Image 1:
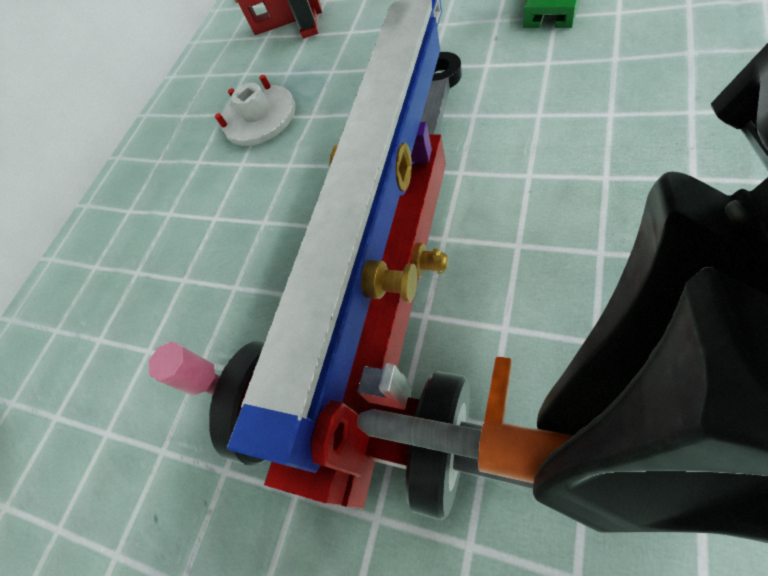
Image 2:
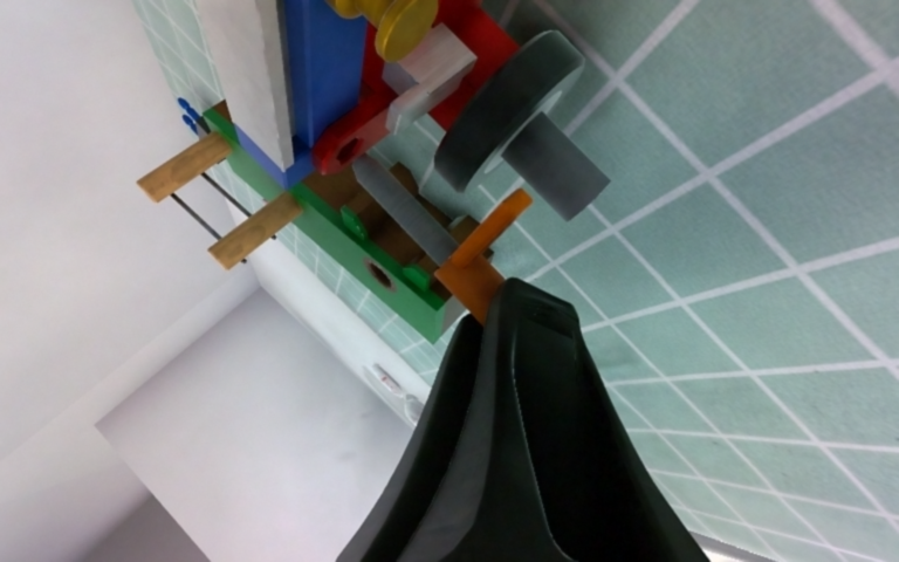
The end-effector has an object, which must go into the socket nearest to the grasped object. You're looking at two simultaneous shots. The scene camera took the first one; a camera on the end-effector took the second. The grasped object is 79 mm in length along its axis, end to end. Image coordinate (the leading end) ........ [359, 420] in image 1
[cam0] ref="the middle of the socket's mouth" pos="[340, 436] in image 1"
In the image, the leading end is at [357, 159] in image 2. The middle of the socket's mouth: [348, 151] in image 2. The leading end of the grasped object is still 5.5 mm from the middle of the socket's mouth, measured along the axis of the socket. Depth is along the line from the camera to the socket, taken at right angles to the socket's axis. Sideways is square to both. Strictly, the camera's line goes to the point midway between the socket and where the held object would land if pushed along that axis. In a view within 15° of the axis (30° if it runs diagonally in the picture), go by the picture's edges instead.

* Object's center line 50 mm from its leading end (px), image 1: [529, 454]
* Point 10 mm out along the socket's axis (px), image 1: [370, 443]
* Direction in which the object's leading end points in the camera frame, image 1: [-0.94, -0.08, 0.34]
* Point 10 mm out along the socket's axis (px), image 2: [373, 175]
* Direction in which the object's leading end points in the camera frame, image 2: [-0.69, -0.72, 0.02]
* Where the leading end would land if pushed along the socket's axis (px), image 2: [343, 145]
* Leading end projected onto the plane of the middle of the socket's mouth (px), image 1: [343, 416]
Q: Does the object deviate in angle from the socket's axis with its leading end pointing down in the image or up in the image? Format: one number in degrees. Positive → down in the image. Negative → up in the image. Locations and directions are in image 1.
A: 0.9
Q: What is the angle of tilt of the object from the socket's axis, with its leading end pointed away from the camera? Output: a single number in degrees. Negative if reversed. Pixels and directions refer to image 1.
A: 1.7
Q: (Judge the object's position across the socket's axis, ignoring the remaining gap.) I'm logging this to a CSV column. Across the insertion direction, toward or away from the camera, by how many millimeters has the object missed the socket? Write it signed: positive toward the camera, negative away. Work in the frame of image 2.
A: 6.1
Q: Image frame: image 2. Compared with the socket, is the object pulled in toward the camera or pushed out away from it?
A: Pulled in
